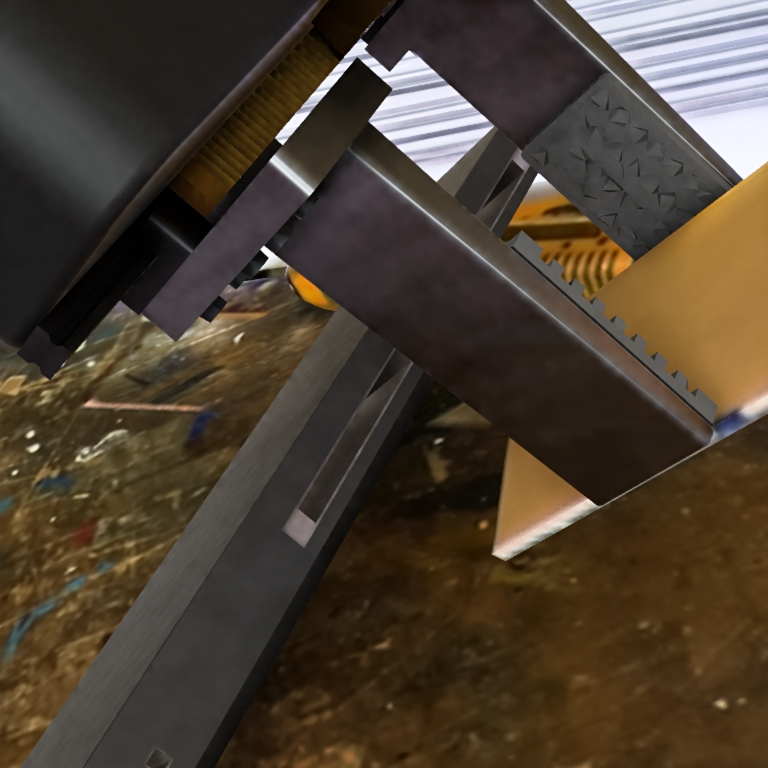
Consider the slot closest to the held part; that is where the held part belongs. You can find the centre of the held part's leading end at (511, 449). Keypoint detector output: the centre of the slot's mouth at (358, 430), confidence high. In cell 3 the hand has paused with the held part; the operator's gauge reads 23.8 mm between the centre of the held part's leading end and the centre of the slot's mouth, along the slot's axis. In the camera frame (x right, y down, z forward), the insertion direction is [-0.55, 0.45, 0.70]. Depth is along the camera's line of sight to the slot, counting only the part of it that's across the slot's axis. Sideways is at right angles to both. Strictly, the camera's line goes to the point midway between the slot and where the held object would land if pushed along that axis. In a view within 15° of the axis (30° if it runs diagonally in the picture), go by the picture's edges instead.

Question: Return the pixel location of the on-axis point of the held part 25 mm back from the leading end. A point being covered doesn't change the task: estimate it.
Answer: (601, 389)

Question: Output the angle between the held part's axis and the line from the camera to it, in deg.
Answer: 47.4 deg

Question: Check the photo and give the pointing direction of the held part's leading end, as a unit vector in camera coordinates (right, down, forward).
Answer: [-0.54, 0.44, 0.71]

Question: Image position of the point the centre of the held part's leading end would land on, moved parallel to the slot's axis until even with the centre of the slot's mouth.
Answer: (436, 499)

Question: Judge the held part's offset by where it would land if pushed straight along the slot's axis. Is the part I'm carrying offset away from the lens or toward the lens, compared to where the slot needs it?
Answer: It's offset away from the lens.

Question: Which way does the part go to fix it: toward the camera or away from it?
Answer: Toward the camera, 6.3 mm.

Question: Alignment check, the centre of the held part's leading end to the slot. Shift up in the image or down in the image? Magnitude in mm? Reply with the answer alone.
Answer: up, 19.9 mm

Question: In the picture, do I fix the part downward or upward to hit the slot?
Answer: Fix it upward in the picture.

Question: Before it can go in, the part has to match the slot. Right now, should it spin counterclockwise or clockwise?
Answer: clockwise
